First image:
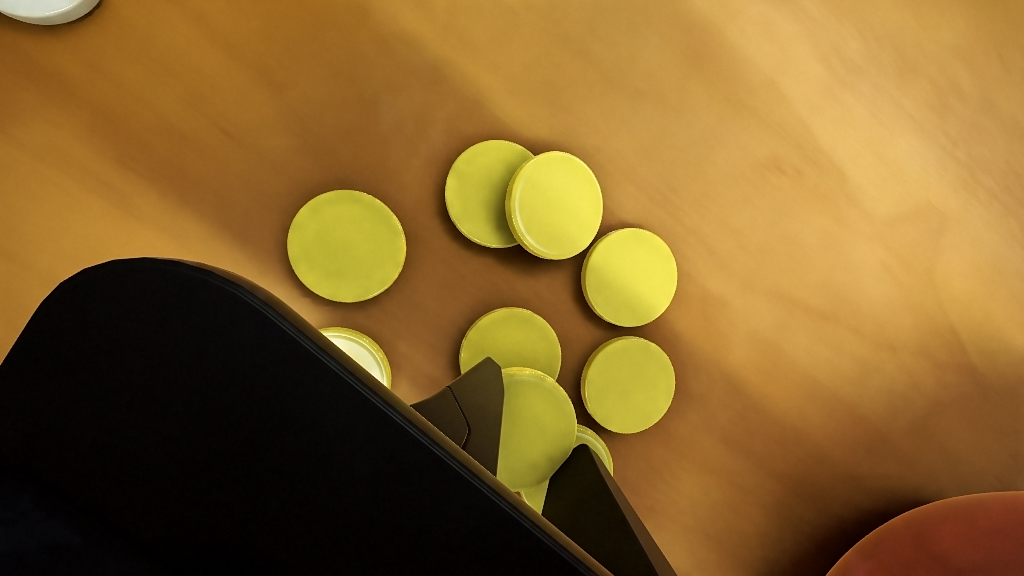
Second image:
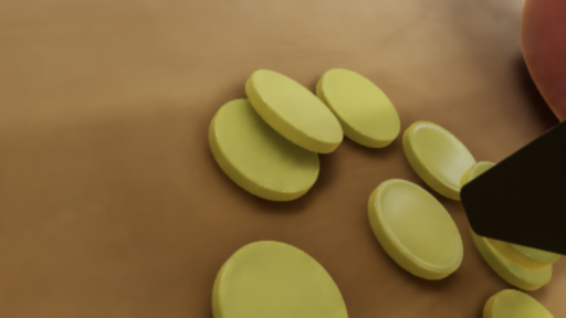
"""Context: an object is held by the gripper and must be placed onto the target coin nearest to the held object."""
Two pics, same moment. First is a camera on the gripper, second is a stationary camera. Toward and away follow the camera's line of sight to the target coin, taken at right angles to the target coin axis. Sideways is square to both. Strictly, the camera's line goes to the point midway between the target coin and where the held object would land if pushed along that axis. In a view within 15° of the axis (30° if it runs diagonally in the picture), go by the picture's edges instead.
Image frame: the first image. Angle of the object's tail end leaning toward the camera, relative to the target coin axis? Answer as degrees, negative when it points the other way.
0

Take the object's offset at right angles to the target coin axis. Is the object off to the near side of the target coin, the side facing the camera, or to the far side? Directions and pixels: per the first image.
far

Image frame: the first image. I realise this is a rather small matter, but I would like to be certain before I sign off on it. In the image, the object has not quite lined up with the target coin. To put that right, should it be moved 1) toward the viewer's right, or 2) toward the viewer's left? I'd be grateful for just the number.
1

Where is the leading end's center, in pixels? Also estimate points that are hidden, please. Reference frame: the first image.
(514, 425)

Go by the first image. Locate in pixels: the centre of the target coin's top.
(512, 360)

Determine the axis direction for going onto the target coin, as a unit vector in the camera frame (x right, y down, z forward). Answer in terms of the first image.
[-0.17, -0.07, 0.98]

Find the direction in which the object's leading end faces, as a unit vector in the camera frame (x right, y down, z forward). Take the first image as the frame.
[-0.18, -0.06, 0.98]

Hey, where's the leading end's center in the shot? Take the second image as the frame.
(505, 217)

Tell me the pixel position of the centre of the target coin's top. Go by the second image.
(420, 223)

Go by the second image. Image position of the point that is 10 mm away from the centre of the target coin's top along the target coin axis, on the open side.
(447, 202)

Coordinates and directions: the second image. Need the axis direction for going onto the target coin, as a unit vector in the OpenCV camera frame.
[-0.50, 0.59, 0.63]

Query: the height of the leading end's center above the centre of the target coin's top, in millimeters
17 mm

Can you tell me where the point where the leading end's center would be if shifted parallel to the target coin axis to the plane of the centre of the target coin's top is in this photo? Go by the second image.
(456, 251)

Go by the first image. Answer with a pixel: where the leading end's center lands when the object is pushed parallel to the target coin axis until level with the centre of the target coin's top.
(504, 402)
